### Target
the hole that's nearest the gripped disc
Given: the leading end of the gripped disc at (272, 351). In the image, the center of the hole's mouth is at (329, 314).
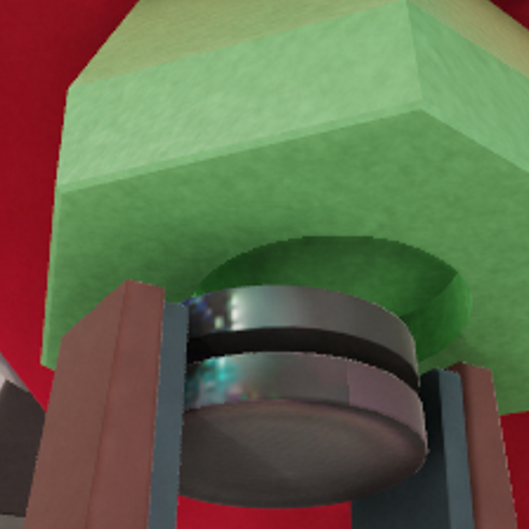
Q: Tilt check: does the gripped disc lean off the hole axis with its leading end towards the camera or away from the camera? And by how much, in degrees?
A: Towards, 3°

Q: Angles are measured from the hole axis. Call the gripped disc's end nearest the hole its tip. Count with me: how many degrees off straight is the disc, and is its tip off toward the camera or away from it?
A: 3 degrees, toward the camera.

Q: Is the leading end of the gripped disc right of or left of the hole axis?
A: Left

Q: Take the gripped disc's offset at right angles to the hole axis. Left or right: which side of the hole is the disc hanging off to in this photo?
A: left

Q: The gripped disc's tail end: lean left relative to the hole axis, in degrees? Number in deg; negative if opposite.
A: 0

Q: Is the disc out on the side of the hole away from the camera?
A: No

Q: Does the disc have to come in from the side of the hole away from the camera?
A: No

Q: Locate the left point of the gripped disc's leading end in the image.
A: (133, 355)

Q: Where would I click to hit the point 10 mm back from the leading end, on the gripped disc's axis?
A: (275, 434)

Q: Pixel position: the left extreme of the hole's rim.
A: (189, 319)

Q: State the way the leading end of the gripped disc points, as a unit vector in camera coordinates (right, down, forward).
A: [0.02, -0.76, 0.65]

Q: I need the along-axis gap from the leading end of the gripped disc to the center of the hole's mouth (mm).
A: 8.1 mm

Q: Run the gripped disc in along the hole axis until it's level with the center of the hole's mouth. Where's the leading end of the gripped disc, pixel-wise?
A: (270, 291)

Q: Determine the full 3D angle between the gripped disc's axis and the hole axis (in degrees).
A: 3°
